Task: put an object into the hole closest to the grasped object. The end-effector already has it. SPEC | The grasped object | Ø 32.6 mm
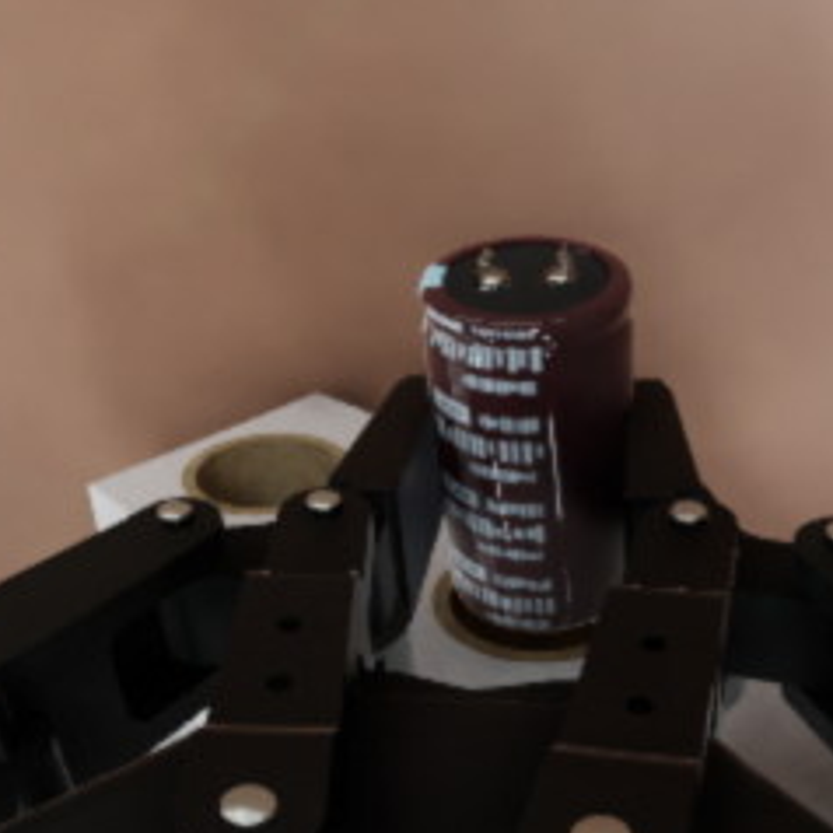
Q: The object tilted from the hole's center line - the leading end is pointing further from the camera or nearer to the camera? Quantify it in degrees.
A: further, 8°
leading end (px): (542, 572)
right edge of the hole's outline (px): (636, 590)
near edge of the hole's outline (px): (545, 651)
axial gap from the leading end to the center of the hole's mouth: 5.2 mm
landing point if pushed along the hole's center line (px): (543, 595)
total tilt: 8°
